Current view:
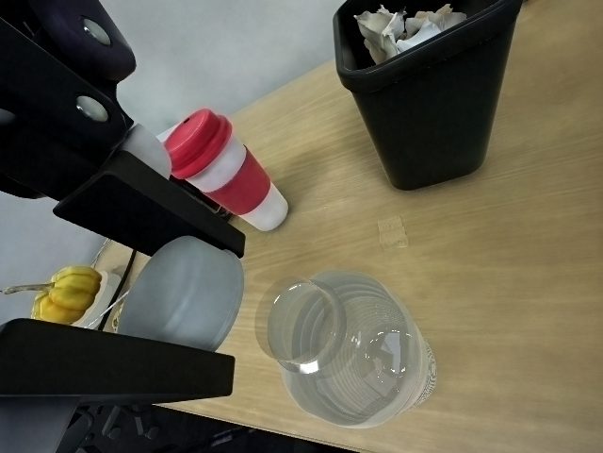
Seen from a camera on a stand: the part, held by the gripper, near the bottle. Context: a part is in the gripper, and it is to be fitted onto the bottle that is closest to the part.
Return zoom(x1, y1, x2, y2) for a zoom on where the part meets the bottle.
zoom(80, 143, 390, 453)
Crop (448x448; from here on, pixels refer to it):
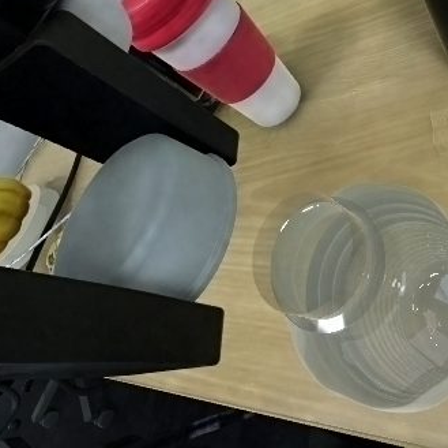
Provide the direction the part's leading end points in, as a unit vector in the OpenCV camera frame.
[0.53, 0.49, 0.69]
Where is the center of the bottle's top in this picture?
(315, 255)
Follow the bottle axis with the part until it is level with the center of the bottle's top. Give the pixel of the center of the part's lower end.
(276, 264)
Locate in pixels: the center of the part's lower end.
(175, 230)
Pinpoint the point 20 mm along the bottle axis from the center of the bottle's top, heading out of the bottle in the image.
(263, 233)
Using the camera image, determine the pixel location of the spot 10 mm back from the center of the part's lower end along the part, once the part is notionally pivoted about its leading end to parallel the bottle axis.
(125, 213)
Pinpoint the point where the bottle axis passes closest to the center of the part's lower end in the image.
(223, 215)
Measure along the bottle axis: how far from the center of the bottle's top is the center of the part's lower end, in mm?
31 mm
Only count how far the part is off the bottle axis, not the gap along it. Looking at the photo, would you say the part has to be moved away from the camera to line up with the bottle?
No
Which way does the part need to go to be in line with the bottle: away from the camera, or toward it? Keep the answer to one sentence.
It needs to go toward the camera.
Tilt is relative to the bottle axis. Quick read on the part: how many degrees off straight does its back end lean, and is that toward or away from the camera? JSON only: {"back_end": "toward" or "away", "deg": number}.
{"back_end": "away", "deg": 4}
